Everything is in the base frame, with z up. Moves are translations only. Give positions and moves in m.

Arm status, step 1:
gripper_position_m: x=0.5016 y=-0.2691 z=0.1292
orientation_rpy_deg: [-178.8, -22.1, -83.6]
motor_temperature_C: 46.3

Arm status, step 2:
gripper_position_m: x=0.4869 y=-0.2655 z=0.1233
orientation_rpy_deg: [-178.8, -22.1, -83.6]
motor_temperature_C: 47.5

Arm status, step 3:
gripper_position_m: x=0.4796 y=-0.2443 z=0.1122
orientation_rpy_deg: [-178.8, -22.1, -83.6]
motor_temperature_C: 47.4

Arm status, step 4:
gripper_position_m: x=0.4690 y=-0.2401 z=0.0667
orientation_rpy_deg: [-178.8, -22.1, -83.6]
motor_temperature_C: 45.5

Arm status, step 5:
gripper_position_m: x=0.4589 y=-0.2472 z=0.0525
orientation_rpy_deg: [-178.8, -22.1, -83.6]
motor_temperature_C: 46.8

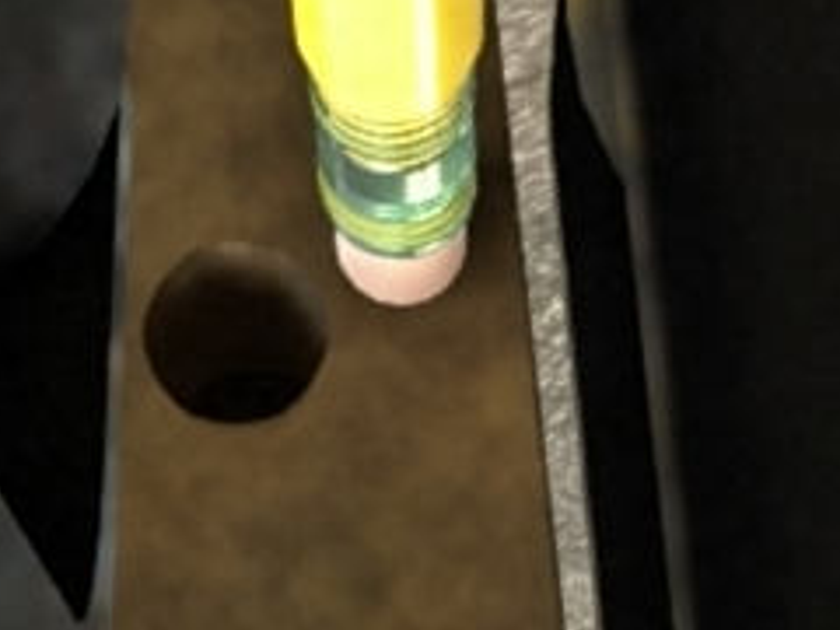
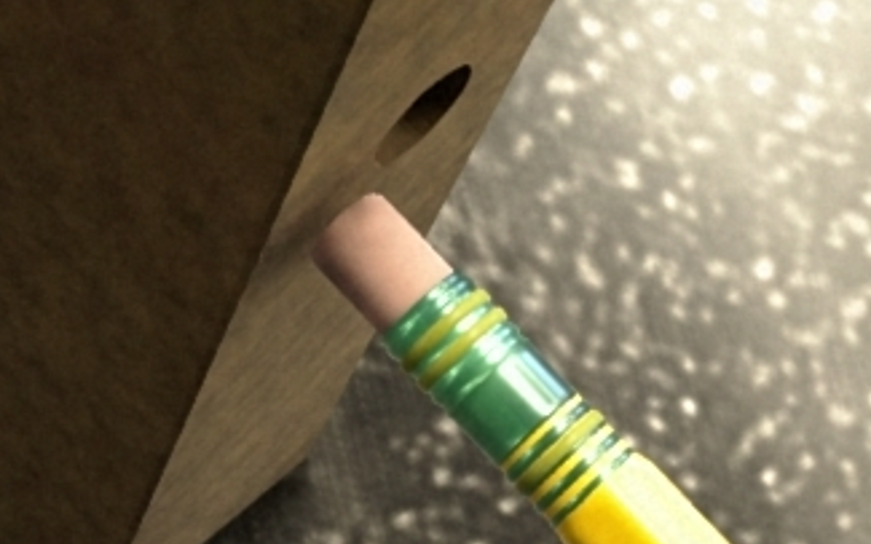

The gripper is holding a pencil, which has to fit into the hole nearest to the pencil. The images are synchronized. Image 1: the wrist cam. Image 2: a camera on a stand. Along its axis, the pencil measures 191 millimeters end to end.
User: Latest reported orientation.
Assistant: [-178.8, -22.1, -83.6]
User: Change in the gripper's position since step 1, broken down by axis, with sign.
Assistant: x=-0.0427 y=0.0219 z=-0.0767
